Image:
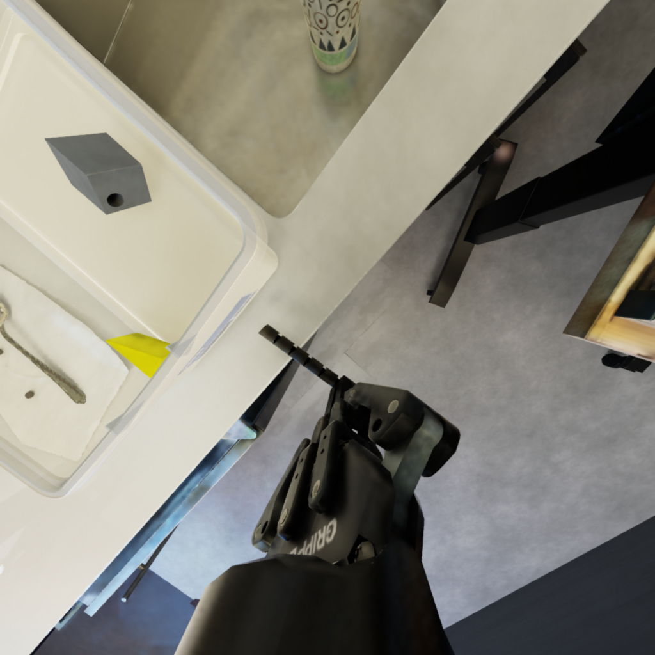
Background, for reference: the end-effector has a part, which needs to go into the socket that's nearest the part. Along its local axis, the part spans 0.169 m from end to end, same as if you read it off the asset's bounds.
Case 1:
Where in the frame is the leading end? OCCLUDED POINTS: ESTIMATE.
(262, 327)
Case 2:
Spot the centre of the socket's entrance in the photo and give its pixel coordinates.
(115, 200)
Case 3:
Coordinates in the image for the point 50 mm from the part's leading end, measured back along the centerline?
(310, 363)
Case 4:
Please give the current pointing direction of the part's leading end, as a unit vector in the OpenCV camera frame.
[-0.80, -0.60, -0.07]
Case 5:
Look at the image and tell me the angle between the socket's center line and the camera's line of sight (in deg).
46°
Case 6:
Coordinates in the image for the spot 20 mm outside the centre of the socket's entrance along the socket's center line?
(136, 218)
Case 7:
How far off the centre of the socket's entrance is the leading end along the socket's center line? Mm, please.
148.0 mm
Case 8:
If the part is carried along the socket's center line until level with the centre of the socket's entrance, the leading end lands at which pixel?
(115, 199)
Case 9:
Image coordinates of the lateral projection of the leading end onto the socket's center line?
(262, 328)
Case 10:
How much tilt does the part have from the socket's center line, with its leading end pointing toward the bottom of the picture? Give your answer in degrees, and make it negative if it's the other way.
5
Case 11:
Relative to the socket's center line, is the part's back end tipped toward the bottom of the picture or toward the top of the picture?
Up
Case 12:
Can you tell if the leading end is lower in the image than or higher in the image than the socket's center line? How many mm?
Higher, 0.2 mm
